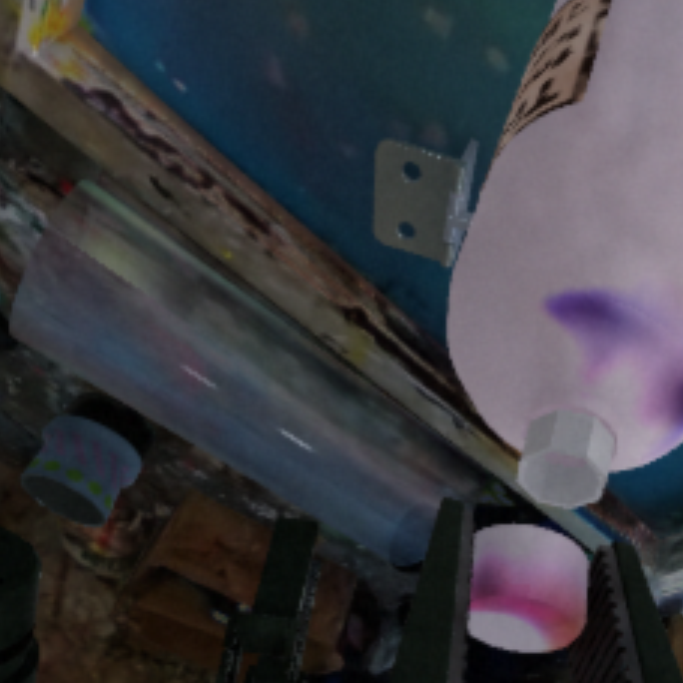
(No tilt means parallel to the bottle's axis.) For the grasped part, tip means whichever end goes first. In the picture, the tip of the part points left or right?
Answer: left

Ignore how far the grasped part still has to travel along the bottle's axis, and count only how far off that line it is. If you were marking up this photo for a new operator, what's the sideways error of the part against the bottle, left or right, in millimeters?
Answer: Left, 3.6 mm

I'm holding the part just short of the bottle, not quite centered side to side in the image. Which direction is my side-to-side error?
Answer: Leftward.

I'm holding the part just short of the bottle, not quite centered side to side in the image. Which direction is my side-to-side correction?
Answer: Rightward.

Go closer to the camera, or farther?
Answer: Farther.

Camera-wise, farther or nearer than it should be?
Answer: Nearer
